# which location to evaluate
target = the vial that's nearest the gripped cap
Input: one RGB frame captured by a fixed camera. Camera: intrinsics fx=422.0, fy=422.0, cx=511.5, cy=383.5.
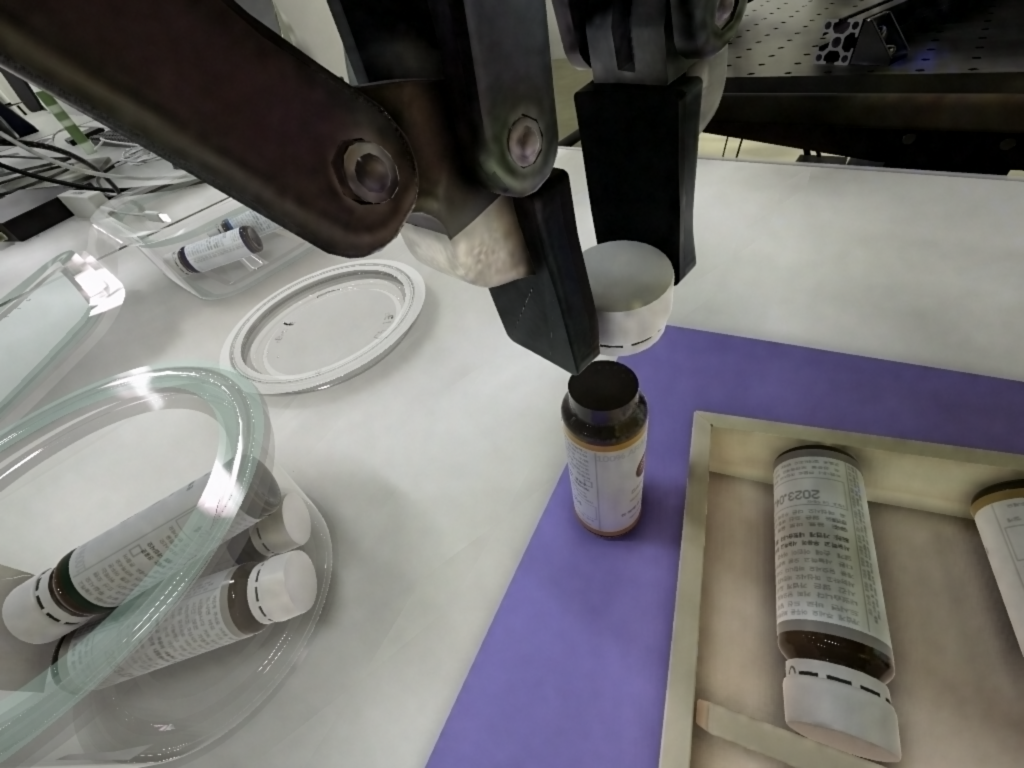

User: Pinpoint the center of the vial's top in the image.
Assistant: (602, 384)

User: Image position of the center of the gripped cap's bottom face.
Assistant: (617, 320)

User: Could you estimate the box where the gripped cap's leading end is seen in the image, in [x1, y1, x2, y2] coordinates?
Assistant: [570, 288, 666, 356]

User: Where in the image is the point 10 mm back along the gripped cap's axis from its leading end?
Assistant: (617, 286)

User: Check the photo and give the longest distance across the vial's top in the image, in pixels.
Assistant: 71 px

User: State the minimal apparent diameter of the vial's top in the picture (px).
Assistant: 51 px

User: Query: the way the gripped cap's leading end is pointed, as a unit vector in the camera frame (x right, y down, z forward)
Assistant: [0.20, 0.57, 0.80]

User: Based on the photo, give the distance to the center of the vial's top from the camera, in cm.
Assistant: 11.3 cm

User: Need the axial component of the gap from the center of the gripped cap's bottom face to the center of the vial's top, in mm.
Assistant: 21.8 mm

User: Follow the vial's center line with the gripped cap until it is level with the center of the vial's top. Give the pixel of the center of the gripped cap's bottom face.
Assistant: (617, 386)

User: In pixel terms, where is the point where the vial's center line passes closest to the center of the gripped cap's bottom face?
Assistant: (599, 318)

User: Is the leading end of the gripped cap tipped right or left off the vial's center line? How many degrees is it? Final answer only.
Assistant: 0°

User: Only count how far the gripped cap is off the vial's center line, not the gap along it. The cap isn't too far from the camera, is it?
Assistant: No, it isn't.

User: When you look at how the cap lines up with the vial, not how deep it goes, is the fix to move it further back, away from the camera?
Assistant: Yes

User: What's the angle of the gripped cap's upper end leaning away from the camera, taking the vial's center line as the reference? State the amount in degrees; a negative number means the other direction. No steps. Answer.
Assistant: -8

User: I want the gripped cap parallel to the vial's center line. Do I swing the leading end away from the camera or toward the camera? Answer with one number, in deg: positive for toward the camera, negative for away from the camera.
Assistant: +8

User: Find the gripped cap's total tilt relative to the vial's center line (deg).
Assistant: 8°
